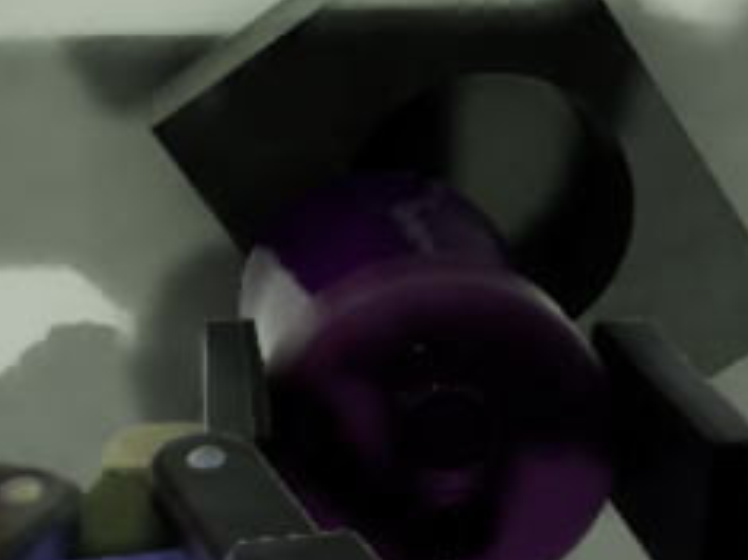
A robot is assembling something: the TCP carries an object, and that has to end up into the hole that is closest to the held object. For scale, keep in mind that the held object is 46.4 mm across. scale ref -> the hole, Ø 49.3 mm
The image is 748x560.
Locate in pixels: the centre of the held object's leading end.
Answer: (376, 301)
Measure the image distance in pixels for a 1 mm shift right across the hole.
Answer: 6.0
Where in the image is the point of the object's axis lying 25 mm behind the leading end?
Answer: (402, 360)
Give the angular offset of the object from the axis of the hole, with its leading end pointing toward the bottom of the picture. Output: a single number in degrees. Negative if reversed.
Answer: 0
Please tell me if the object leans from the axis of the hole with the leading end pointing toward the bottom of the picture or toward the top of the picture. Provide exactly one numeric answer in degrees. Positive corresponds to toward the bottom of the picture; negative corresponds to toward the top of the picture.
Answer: 0
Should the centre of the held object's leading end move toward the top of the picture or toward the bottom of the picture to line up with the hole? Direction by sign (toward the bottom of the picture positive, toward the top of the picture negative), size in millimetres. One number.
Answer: -14.2
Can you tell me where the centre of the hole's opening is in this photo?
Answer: (484, 219)
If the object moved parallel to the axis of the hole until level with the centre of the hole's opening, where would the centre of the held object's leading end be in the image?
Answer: (375, 298)
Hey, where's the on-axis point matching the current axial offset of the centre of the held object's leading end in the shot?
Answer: (487, 221)
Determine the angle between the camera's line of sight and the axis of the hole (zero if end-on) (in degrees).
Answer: 22
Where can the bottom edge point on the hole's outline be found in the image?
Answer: (473, 355)
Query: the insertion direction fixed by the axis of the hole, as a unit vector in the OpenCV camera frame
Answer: [0.03, -0.28, 0.96]
